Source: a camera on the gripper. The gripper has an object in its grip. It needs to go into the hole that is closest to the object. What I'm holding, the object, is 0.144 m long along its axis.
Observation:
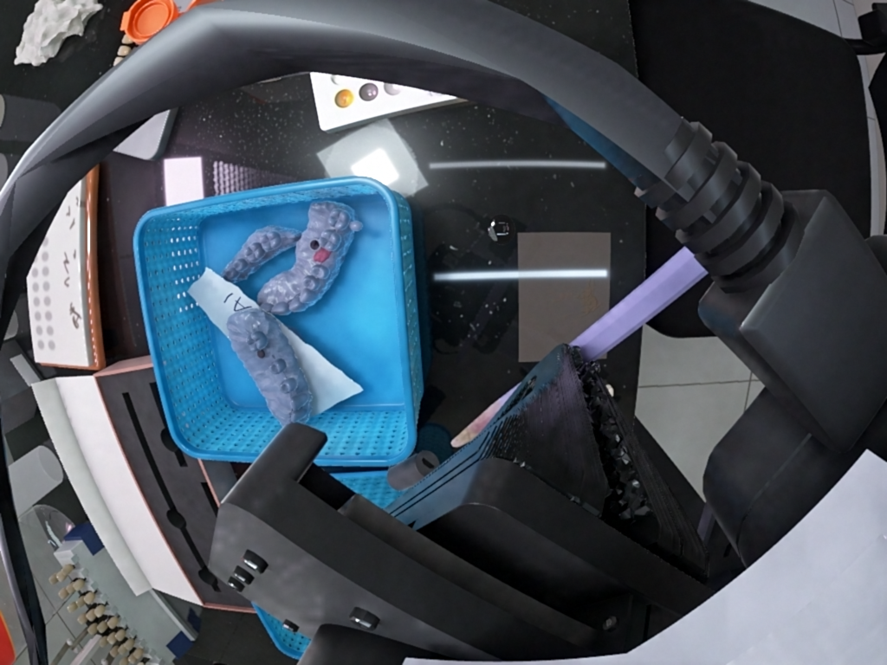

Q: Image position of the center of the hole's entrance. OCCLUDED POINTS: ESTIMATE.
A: [427, 464]
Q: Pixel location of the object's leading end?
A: [453, 445]
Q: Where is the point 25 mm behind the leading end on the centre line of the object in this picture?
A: [480, 426]
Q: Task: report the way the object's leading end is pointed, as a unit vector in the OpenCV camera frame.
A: [-0.44, 0.51, 0.74]
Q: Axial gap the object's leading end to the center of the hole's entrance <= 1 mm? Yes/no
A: No
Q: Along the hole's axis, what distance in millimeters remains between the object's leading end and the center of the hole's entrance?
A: 22.8 mm
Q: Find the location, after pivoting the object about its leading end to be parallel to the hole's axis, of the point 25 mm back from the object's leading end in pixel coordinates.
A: [487, 427]
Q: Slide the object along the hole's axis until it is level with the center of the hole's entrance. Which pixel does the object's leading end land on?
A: [426, 459]
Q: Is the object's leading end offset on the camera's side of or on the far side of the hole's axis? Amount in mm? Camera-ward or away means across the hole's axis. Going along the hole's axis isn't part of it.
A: 0.8 mm to the far side
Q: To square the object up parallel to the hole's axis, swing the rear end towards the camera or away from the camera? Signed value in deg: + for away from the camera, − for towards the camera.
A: 7
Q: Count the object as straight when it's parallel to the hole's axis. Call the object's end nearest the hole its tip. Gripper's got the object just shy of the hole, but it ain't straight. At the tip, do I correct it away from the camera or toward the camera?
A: Toward
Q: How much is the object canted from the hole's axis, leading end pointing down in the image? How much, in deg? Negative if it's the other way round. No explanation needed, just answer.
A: 3
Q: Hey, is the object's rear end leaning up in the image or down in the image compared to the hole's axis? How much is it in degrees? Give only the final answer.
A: 3 degrees up
